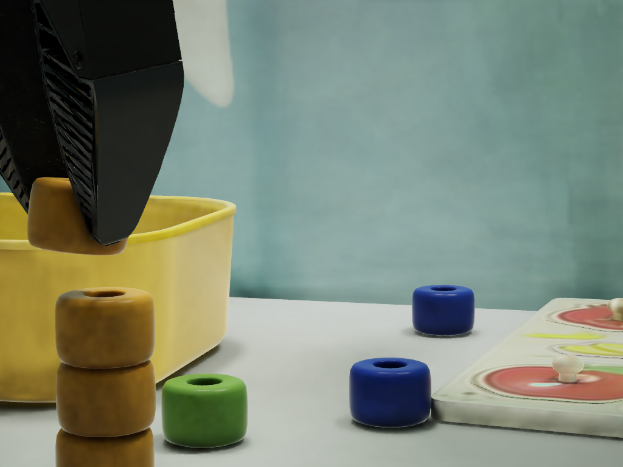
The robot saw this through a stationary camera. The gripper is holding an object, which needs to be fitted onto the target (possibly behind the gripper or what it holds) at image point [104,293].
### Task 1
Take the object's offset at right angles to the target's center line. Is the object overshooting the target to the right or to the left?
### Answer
left
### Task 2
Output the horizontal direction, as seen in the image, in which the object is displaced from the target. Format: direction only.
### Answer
left
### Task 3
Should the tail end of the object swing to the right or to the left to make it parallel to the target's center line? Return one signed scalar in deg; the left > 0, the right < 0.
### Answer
+7
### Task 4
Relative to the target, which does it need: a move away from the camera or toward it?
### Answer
away
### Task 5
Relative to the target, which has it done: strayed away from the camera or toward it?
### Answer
toward
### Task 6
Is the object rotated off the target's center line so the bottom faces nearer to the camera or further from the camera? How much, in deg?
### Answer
2 deg nearer
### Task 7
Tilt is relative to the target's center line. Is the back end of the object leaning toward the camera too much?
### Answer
No
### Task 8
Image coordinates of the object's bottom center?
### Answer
x=76, y=250
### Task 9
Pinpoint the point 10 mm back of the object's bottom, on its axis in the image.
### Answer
x=79, y=214
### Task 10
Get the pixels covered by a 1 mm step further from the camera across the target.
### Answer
0.6
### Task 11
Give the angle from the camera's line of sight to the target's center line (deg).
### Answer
81
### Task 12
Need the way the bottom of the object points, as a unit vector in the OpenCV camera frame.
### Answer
[-0.11, 0.99, 0.07]
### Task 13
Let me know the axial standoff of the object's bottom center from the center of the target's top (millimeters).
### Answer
12.9
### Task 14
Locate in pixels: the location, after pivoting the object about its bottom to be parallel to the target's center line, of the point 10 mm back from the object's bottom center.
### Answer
x=75, y=214
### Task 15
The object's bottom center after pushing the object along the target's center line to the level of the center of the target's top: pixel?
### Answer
x=77, y=295
